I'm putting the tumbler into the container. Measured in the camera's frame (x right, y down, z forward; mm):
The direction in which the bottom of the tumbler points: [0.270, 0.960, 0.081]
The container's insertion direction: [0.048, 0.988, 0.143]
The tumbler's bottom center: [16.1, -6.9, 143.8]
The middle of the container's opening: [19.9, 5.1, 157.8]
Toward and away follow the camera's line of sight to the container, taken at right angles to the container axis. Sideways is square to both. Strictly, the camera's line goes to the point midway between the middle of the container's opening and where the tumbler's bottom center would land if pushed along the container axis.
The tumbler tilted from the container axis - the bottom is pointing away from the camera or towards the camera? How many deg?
towards, 1.9 degrees
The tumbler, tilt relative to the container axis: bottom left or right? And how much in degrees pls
right, 13.2 degrees
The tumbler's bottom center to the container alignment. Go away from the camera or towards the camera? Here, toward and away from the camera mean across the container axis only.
away
